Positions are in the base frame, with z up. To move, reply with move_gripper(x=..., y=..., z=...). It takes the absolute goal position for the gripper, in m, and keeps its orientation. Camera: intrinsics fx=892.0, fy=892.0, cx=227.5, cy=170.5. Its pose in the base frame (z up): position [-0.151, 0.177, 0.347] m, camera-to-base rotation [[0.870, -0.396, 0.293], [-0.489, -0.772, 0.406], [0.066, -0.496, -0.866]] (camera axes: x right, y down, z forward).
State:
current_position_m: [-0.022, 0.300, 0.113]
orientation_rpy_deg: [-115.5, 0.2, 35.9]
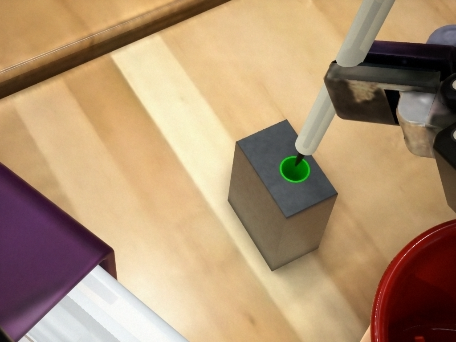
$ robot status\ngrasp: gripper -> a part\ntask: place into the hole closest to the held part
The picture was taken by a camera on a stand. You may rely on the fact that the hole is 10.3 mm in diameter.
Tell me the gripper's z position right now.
0.113

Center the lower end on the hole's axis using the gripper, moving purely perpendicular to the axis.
move_gripper(x=-0.022, y=0.300, z=0.113)

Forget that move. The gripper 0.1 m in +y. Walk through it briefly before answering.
Now at [-0.022, 0.300, 0.113]
Move by [0.000, 0.100, 0.000]
x: -0.022 + 0.000 = -0.022
y: 0.300 + 0.100 = 0.400
z: 0.113 + 0.000 = 0.113
=> move_gripper(x=-0.022, y=0.400, z=0.113)
